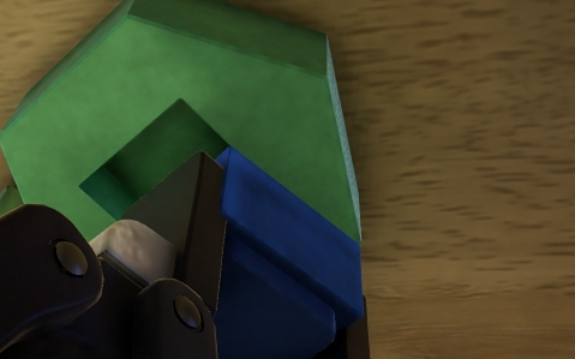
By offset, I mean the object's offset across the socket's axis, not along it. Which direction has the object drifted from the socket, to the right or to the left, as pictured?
It has drifted to the right.
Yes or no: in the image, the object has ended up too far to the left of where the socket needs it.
No
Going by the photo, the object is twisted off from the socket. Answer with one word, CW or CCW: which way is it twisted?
CCW
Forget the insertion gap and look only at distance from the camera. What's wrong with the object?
Too close to the camera.
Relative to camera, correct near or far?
Far
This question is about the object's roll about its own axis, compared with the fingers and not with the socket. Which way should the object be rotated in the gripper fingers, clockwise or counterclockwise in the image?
Clockwise
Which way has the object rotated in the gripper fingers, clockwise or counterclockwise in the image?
Counterclockwise
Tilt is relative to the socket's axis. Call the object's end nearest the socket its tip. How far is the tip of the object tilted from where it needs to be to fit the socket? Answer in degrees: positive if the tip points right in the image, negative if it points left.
-2°
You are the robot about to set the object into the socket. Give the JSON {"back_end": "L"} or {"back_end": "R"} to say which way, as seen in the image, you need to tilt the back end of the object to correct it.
{"back_end": "L"}
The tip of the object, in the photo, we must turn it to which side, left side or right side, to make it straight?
right
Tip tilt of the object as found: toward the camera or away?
As found, the tip is tilted 5° toward the camera.
